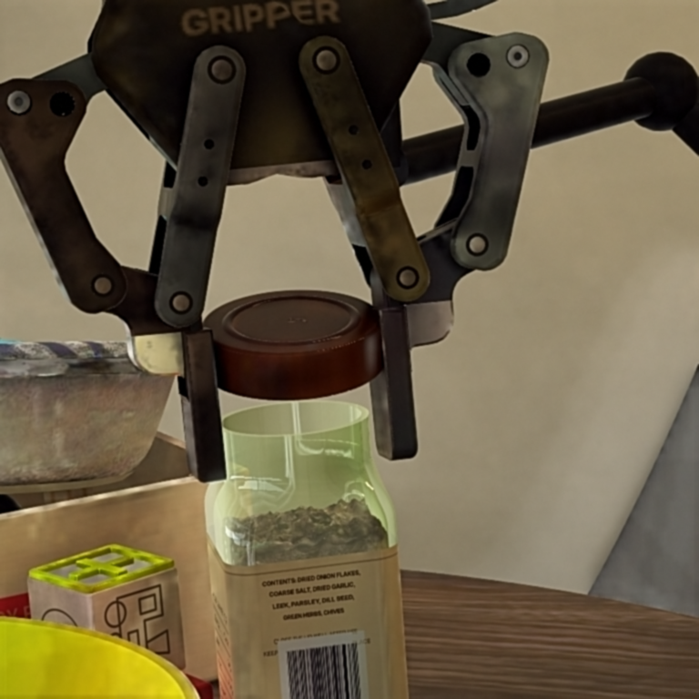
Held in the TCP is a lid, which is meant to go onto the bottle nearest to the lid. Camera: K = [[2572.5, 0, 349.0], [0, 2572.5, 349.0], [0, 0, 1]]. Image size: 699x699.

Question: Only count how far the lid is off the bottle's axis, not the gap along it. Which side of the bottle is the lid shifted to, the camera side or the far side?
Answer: The far side, 8 mm.
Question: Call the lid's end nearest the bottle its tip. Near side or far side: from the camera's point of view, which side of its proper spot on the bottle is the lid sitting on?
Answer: Far side
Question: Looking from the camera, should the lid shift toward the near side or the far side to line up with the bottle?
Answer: Near side
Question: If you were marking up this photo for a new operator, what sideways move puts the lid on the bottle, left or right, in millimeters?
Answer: Left, 2 mm
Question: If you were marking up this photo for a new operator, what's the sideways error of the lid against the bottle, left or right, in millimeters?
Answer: Right, 2 mm
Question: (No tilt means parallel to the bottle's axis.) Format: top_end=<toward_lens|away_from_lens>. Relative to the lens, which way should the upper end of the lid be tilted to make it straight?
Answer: top_end=away_from_lens
